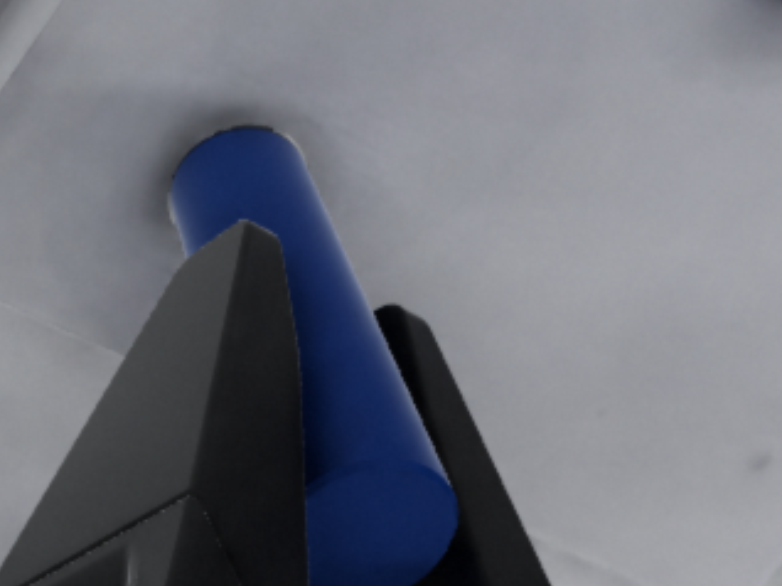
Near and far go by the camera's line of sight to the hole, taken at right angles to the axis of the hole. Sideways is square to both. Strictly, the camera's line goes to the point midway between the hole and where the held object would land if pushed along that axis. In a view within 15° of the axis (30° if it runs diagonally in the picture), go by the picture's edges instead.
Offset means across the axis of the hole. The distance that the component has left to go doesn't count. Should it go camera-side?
No.
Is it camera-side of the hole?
Yes.
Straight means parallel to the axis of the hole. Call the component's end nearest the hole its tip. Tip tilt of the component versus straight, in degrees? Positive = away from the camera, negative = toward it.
-1.8°
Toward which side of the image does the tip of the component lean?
Right
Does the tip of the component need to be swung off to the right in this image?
No.
